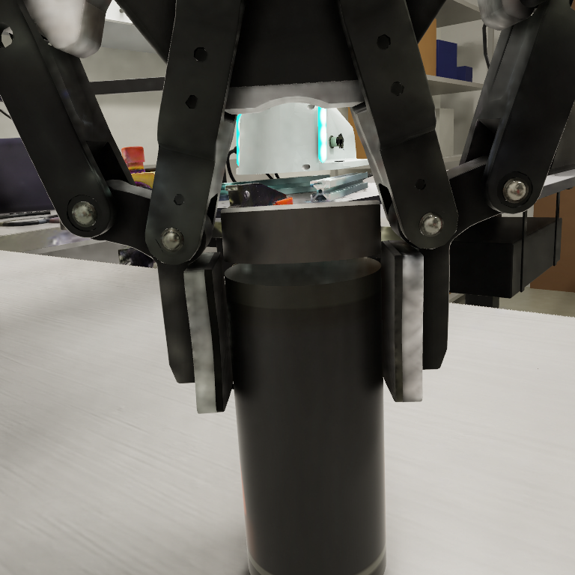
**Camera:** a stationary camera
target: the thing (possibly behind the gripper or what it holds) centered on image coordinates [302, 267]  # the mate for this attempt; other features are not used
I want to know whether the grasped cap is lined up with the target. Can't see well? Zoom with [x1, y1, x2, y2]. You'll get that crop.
[140, 90, 480, 430]
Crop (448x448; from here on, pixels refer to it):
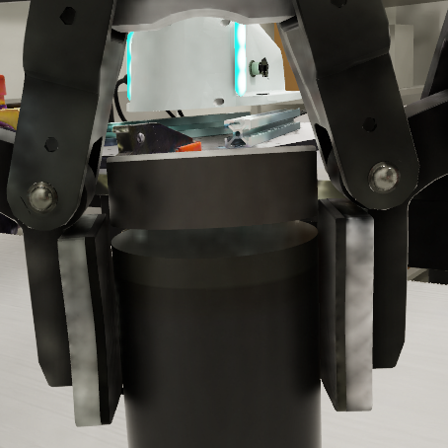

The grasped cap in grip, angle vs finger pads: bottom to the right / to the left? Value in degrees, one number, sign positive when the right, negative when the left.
0

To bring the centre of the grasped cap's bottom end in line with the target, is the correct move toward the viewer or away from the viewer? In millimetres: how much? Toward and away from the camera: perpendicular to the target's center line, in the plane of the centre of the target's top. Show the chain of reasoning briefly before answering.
Bottom at (213, 218), target at (213, 234)
Gap along the axis ≈ 3.0 mm
Pushed straight on, it lands at (214, 233)
Its miss has a component of 0.5 px away from the viewer
Scale that way ≈ 1.03 px/mm
Offset = 0.5 / 1.03 = 0.5 mm
=> toward, 0.5 mm

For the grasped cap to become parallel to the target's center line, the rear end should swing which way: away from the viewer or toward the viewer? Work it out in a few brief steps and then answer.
If it were straight, the grasped cap would be seen about 80° from end-on
It's seen about 85° from end-on
Its rear end leans 85 - 80 = 5° away from the viewer, so its bottom points toward the viewer
=> toward

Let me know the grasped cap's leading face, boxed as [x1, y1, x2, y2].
[111, 209, 317, 229]

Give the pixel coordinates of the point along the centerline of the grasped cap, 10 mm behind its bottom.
(211, 166)

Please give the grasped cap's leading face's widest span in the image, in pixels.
207 px

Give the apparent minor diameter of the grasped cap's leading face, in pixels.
17 px

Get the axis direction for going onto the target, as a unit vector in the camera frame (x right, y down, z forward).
[0.06, 0.97, 0.24]

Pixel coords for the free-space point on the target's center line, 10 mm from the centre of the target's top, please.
(211, 183)

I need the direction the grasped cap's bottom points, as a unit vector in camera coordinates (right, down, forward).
[0.06, 0.99, 0.14]

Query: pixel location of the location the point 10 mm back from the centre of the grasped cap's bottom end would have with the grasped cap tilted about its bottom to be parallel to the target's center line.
(211, 167)
